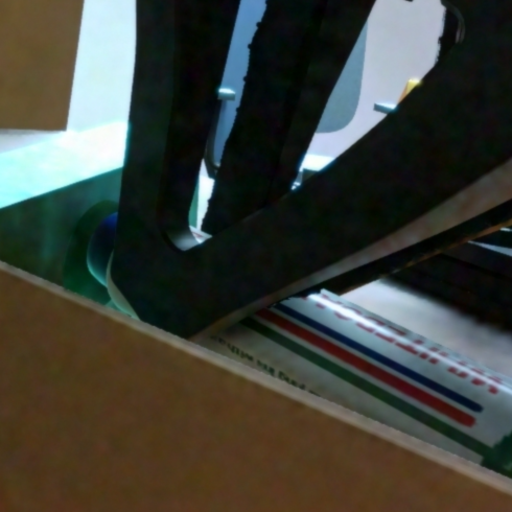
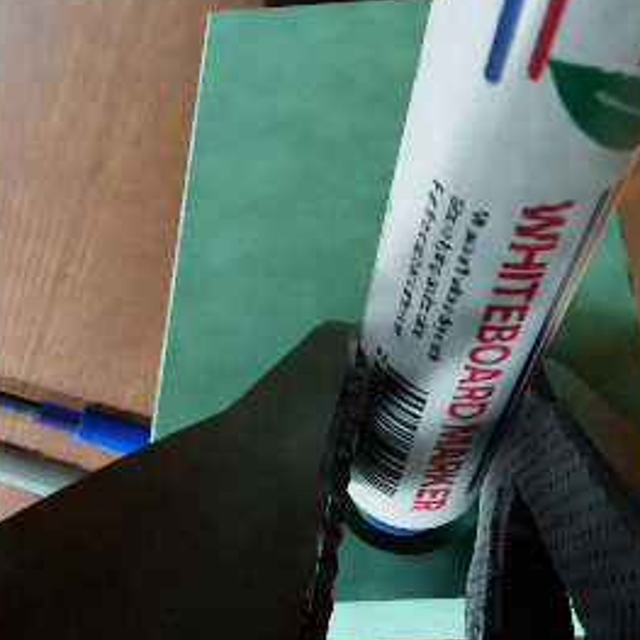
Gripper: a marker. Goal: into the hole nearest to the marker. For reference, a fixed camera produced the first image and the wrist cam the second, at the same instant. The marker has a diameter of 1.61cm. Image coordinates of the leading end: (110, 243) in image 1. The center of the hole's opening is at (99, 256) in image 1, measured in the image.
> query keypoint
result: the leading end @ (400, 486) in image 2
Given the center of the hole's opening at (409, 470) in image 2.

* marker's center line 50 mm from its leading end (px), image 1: (391, 396)
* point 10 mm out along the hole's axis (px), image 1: (150, 272)
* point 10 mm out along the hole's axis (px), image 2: (403, 438)
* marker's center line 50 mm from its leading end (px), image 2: (493, 215)
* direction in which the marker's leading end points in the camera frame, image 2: [-0.14, 0.65, 0.74]
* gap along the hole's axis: 1.5 mm
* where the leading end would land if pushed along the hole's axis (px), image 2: (401, 490)
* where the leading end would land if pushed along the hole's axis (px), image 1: (103, 241)
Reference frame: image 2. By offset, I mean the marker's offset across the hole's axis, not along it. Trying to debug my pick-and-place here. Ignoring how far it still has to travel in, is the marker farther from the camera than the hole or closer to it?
Closer
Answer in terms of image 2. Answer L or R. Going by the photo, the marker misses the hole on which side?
L
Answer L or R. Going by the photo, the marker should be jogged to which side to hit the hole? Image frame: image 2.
R
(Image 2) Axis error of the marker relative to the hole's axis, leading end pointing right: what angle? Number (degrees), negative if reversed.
-13
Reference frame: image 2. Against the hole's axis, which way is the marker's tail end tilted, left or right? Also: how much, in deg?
right, 13°
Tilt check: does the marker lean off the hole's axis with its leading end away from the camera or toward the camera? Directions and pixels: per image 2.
toward
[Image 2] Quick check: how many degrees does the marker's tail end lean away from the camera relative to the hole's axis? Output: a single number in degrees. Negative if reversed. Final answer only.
2
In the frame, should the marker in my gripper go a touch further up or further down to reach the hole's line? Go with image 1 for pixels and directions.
down
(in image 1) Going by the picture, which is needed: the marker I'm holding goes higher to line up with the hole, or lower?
lower
